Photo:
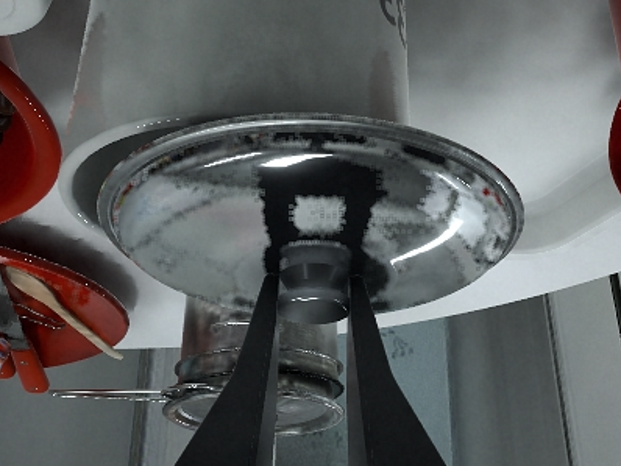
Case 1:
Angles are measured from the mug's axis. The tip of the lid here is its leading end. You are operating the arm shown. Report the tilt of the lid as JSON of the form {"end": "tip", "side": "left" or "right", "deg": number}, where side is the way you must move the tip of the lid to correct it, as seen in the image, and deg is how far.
{"end": "tip", "side": "left", "deg": 2}
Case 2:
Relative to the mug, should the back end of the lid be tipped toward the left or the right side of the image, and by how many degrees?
Toward the right side, 2 degrees
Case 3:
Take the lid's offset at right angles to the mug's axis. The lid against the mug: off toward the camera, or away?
toward the camera
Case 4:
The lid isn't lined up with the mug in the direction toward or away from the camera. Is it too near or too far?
Too near
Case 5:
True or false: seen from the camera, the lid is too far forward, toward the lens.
True
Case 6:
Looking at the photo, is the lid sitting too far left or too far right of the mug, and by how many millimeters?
Too far right, 16.7 mm
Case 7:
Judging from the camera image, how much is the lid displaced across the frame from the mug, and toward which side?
16.7 mm toward the right
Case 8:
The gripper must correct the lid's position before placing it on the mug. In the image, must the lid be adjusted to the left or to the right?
To the left
